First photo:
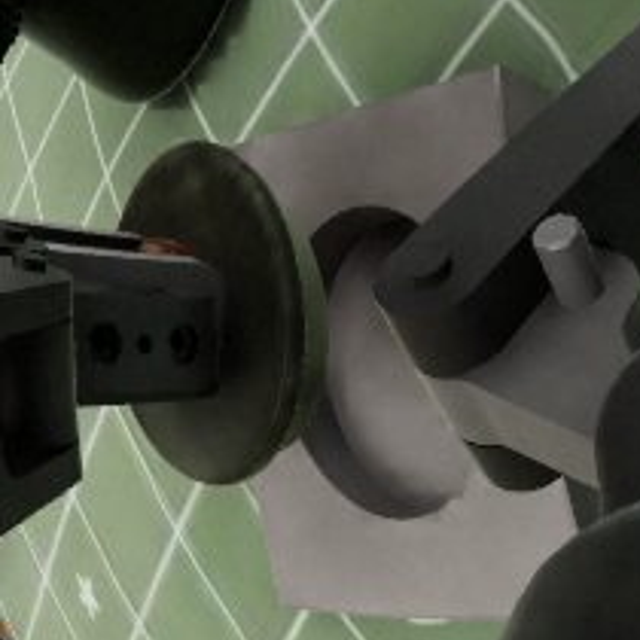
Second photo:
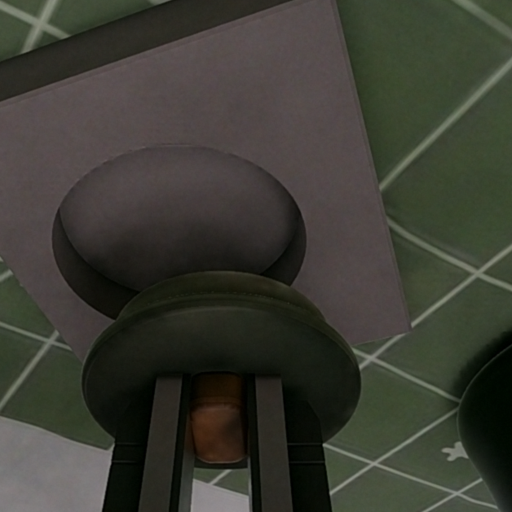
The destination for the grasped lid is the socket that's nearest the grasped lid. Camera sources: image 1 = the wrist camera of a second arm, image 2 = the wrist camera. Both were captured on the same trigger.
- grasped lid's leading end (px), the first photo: (243, 319)
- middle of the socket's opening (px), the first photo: (372, 362)
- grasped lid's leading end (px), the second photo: (221, 347)
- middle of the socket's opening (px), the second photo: (179, 250)
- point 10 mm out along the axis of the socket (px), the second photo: (179, 279)
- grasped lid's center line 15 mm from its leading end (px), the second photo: (220, 402)
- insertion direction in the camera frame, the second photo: [-0.02, -0.71, 0.71]
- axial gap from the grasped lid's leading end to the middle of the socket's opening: 27.9 mm
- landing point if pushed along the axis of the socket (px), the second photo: (217, 262)
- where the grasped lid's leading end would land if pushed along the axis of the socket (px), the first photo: (344, 331)
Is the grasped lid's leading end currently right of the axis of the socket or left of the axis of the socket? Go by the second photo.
right
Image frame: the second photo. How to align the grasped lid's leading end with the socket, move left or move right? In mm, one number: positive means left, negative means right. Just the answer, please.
+9.4
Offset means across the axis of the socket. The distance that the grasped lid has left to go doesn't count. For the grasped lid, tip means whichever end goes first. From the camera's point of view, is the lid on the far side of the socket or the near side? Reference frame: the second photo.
The far side
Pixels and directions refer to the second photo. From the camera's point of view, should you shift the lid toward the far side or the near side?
The near side
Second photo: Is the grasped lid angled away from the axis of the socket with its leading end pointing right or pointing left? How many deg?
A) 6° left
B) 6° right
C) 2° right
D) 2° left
C
